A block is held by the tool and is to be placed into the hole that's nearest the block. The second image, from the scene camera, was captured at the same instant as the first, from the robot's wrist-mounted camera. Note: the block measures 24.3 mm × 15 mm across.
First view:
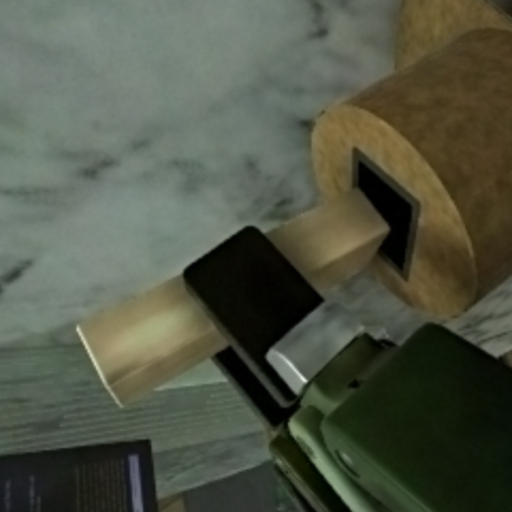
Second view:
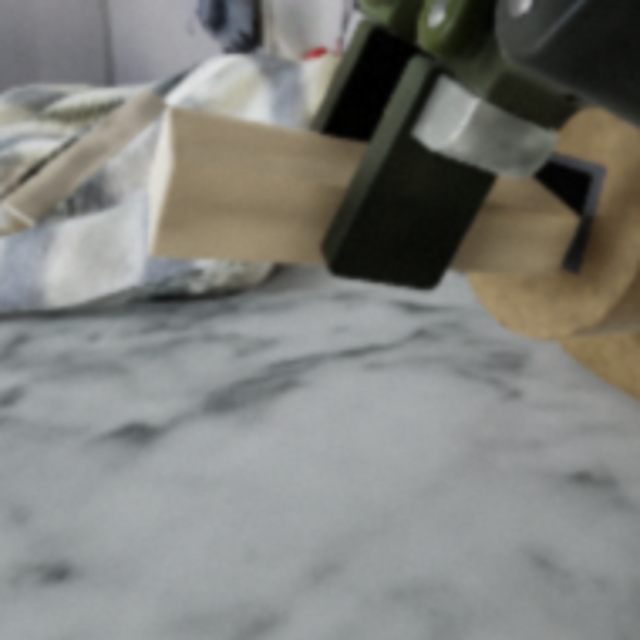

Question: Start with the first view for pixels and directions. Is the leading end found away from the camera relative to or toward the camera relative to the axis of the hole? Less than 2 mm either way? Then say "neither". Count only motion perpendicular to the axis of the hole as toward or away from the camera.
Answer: Away
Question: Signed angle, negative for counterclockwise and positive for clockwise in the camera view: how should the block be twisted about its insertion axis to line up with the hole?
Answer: -13°
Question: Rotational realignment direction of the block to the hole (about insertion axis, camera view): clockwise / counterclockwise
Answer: counterclockwise
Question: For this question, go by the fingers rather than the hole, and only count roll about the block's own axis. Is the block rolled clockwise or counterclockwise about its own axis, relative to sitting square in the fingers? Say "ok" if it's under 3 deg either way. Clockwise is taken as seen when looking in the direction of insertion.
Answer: ok
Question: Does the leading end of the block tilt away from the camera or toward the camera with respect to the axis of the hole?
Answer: Away
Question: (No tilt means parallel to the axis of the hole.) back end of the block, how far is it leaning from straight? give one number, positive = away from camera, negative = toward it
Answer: -6°
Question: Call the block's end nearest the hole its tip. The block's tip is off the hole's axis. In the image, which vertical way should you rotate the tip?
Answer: Up
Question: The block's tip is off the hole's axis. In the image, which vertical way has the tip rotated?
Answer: Down
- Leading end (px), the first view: [363, 228]
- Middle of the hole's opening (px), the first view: [381, 218]
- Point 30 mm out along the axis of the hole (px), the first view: [292, 276]
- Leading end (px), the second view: [541, 220]
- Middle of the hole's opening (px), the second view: [537, 200]
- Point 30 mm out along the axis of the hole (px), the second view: [438, 185]
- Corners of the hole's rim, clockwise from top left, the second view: [509, 147], [593, 173], [570, 260], [489, 222]
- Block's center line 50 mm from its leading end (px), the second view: [330, 195]
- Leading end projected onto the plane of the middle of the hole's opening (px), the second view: [550, 221]
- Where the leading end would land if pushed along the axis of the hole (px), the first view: [372, 223]
